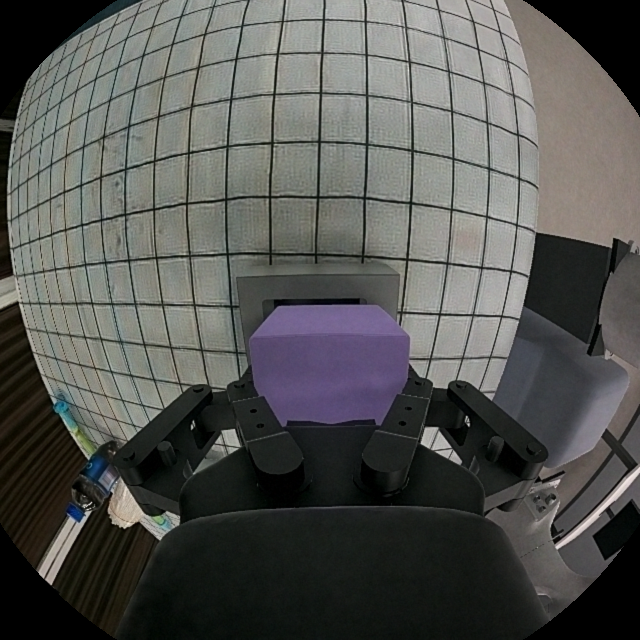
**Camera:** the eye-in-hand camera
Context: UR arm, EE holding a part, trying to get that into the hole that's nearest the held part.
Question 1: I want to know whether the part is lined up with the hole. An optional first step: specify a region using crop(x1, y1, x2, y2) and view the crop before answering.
crop(220, 190, 460, 430)
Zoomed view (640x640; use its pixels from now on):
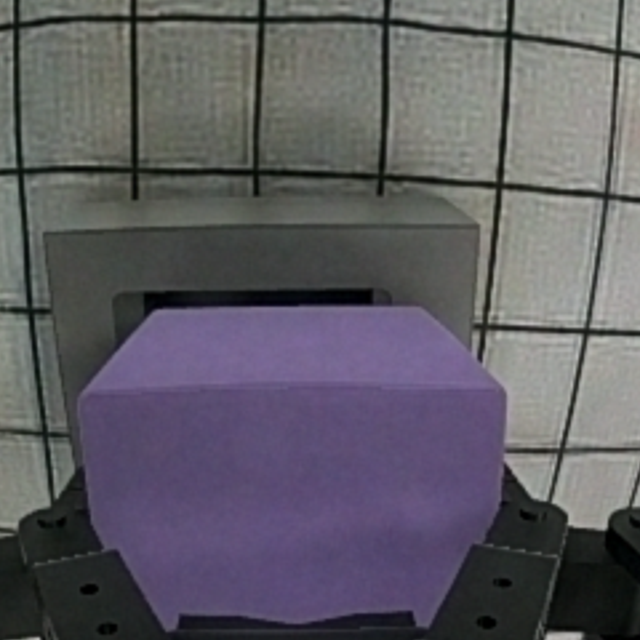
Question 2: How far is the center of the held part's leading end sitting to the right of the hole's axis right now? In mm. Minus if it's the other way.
+9.9
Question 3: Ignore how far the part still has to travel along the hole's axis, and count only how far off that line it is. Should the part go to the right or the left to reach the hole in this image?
The left
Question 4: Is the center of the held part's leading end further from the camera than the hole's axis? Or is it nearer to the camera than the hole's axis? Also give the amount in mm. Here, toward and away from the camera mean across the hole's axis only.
2.6 mm further
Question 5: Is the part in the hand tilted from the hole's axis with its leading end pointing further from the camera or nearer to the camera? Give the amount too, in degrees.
7° further
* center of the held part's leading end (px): x=291, y=434
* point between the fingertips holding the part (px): x=291, y=479
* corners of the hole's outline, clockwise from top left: x=110, y=292, x=393, y=288, x=380, y=521, x=137, y=521
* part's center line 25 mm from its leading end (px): x=292, y=474
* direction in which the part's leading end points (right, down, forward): [0.02, -0.24, 0.97]
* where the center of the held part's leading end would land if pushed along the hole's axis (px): x=291, y=425
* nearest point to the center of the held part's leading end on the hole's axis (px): x=253, y=424
